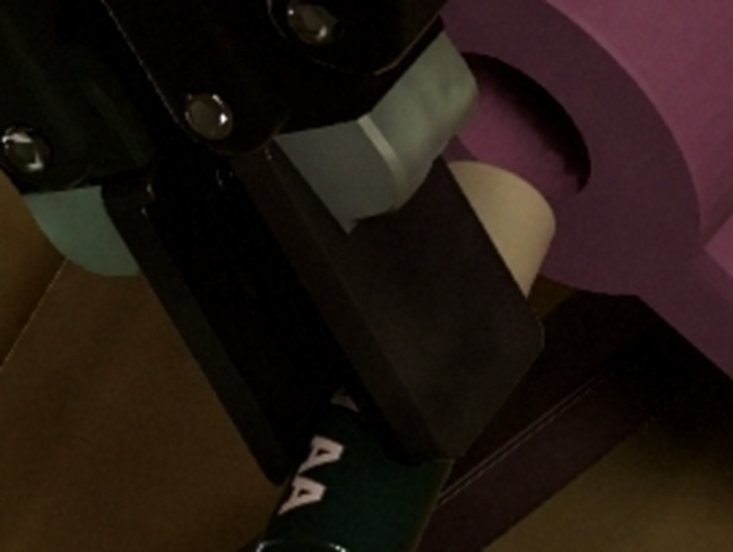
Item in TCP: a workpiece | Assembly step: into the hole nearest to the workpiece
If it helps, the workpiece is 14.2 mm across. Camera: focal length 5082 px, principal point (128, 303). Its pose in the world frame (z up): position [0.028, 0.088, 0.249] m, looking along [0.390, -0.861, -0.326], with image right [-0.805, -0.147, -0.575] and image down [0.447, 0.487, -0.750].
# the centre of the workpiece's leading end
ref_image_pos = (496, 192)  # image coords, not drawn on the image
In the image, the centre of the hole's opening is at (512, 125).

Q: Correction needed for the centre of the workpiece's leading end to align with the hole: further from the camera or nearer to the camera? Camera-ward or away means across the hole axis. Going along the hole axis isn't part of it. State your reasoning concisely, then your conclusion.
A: Leading end at (496, 192), hole at (512, 125)
Gap along the axis ≈ 9.2 mm
Pushed straight in, it lands at (547, 134)
Its miss has a component of 16.9 px nearer to the camera
Scale that way ≈ 5.0 px/mm
Offset = 16.9 / 5.0 = 3.4 mm
So: Further

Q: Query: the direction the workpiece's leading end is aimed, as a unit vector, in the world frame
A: [-0.45, -0.87, 0.19]

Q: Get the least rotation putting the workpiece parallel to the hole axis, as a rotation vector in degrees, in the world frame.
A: [9, -7, -10]

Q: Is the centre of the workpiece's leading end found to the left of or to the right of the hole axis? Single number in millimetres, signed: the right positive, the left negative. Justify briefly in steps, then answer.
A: Leading end at (496, 192), hole at (512, 125)
Gap along the axis ≈ 9.2 mm
Pushed straight in, it lands at (547, 134)
Its miss has a component of 32.4 px to the right
Scale that way ≈ 9.74 px/mm
Offset = 32.4 / 9.74 = 3.3 mm
So: 3.3

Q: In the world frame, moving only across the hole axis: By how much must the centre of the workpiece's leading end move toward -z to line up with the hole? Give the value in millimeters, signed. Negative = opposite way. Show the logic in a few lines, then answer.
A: Move to the right ≈ -3.3 mm, along [-0.32, 0.25, -0.92]
Move further from the camera ≈ 3.4 mm, along [0.73, -0.56, -0.40]
z: -3.3 × -0.92 + 3.4 × -0.4 = 1.7 mm
So: -1.7

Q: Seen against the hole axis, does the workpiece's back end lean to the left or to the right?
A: Right

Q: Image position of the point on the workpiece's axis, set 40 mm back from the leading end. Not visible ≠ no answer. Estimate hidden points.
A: (356, 503)

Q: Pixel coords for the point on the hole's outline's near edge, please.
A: (545, 88)

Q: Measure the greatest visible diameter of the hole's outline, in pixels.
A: 190 px

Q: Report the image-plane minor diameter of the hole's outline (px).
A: 97 px

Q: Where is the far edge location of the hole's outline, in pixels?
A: (480, 161)

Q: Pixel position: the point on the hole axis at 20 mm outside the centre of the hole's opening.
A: (398, 252)

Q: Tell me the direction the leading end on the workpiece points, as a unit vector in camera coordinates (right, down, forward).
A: [0.38, -0.77, 0.52]

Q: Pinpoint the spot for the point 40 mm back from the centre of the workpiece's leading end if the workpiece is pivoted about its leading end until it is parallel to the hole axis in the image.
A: (261, 457)
